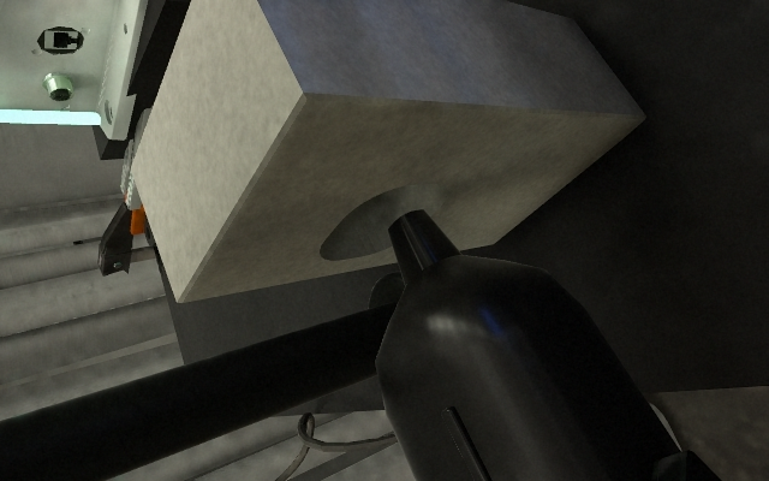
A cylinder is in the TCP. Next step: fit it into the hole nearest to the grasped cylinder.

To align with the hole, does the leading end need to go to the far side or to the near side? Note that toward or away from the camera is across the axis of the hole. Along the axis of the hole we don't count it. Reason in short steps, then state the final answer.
Leading end at (406, 221), hole at (384, 224)
Gap along the axis ≈ 2.8 mm
Pushed straight in, it lands at (401, 211)
Its miss has a component of 3.5 px to the near side
Scale that way ≈ 1.51 px/mm
Offset = 3.5 / 1.51 = 2.3 mm
So: far side
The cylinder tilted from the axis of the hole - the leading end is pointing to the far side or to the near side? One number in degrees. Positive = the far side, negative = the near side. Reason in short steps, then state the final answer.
If it were straight, the cylinder would be seen about 70° from end-on
It's seen about 71° from end-on
Its tail end leans 71 - 70 = 1° to the far side, so its leading end points to the near side
So: -1
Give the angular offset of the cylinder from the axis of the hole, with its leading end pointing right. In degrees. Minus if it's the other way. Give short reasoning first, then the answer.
Leading end at (406, 221)
50 mm back along its center line: (515, 419)
If it were straight, that would be at (512, 421)
The difference has a component of 4.2 px right
At about 4.83 px/mm, that's 4.2 / 4.83 = 0.9 mm
Its tail end leans asin(0.9 / 50) = 1° that way, so its leading end points left
So: -1
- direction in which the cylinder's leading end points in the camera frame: [-0.44, -0.84, 0.32]
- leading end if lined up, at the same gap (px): (389, 233)
